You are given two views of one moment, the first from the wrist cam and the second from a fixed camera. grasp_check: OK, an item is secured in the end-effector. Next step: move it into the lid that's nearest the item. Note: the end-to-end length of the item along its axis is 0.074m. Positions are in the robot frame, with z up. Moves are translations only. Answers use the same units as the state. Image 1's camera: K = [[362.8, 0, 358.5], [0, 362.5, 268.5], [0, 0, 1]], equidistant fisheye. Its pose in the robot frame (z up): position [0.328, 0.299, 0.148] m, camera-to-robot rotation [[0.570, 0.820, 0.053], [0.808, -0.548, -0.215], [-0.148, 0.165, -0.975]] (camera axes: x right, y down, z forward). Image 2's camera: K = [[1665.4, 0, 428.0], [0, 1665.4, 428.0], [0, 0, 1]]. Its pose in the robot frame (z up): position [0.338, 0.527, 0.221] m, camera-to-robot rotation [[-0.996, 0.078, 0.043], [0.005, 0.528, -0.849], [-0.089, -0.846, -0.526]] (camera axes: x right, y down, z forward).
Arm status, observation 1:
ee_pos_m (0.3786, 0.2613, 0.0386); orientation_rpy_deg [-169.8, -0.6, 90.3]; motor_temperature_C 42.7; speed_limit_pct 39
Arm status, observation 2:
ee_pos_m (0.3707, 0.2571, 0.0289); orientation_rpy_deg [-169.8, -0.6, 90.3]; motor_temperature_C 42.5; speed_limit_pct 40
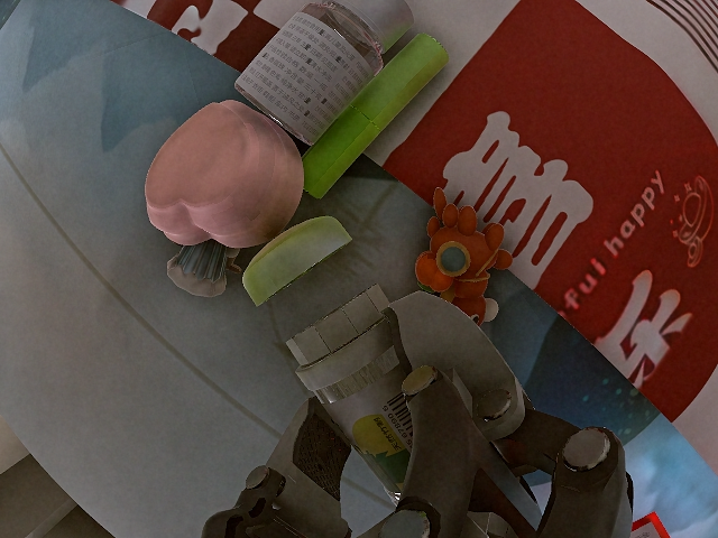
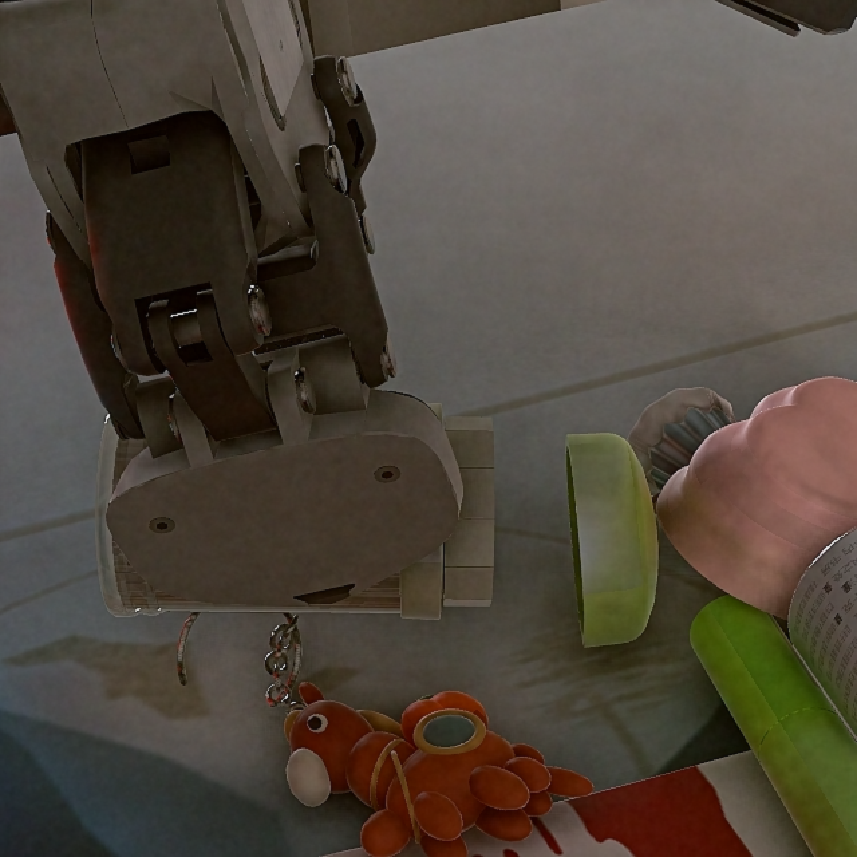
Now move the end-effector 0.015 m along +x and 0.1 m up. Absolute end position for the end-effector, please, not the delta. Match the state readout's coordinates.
(0.3857, 0.2571, 0.1289)
